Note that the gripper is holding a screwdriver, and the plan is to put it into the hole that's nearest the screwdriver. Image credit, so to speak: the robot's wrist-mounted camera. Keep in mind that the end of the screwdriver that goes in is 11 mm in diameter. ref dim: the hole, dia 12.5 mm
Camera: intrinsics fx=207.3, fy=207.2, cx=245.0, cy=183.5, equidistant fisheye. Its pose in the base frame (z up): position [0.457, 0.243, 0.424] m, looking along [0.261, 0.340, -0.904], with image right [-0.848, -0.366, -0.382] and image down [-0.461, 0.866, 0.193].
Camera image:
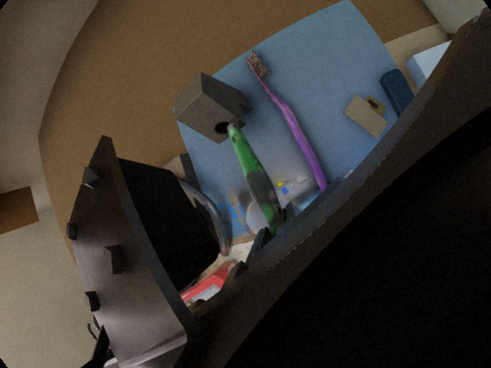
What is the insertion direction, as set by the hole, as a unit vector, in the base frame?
[0.69, -0.50, -0.53]

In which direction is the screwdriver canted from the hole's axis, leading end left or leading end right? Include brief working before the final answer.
Leading end at [232, 126]
50 mm back along its center line: [255, 174]
If it were straight, that would be at [244, 179]
The difference has a component of 11.5 px right
At about 1.55 px/mm, that's 11.5 / 1.55 = 7.4 mm
Its tail end leans asin(7.4 / 50) = 9° that way, so its leading end points left
Final answer: Left

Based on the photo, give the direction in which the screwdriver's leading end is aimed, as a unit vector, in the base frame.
[0.78, -0.38, -0.49]

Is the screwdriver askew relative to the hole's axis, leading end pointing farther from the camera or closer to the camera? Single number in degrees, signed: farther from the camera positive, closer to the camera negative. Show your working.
Leading end at [232, 126]
50 mm back along its center line: [255, 174]
If it were straight, that would be at [244, 179]
The difference has a component of 2.0 px closer to the camera
At about 0.8 px/mm, that's 2.0 / 0.8 = 2.5 mm
Its tail end leans asin(2.5 / 50) = 3° that way, so its leading end points farther from the camera
Final answer: 3

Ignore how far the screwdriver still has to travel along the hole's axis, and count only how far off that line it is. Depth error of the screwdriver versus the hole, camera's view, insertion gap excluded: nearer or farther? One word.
nearer

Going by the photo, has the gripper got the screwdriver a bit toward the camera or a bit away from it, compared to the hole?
A bit toward the camera, 2.1 mm.

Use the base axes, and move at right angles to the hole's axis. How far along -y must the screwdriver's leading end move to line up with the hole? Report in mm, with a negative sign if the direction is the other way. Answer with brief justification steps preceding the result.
Move right ≈ -7.4 mm, along [-0.72, -0.53, -0.44]
Move farther from the camera ≈ 2.1 mm, along [-0.06, 0.68, -0.73]
y: -7.4 × -0.53 + 2.1 × 0.68 = 5.4 mm
Final answer: -5.4

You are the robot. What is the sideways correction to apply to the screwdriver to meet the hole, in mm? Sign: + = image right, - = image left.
-7.4 mm

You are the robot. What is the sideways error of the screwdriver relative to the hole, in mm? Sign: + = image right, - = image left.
+7.4 mm
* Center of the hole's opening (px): [223, 128]
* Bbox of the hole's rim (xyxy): [215, 122, 230, 133]
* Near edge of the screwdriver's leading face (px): [231, 121]
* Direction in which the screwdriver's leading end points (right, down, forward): [-0.34, -0.78, 0.52]
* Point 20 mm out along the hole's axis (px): [226, 146]
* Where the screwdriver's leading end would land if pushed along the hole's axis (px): [231, 124]
